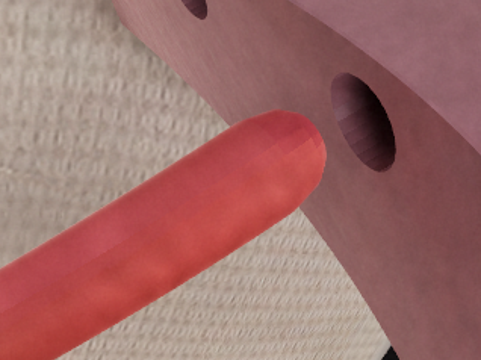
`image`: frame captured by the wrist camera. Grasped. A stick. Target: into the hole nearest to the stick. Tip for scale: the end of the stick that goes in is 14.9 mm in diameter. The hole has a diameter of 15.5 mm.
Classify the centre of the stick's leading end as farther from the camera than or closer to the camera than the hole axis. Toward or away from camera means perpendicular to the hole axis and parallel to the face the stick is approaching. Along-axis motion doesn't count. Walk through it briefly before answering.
Leading end at (305, 141), hole at (362, 122)
Gap along the axis ≈ 9.6 mm
Pushed straight in, it lands at (349, 116)
Its miss has a component of 7.7 px farther from the camera
Scale that way ≈ 3.04 px/mm
Offset = 7.7 / 3.04 = 2.5 mm
So: farther
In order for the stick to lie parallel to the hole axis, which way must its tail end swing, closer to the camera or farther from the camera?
farther
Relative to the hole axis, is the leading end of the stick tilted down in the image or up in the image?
up
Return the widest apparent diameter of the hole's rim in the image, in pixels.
108 px
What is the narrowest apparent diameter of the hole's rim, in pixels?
49 px
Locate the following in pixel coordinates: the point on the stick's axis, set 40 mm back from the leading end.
(87, 274)
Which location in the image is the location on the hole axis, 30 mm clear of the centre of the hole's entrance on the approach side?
(203, 209)
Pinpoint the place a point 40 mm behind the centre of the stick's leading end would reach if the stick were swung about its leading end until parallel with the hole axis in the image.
(78, 260)
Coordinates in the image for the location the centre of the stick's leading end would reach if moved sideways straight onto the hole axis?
(316, 148)
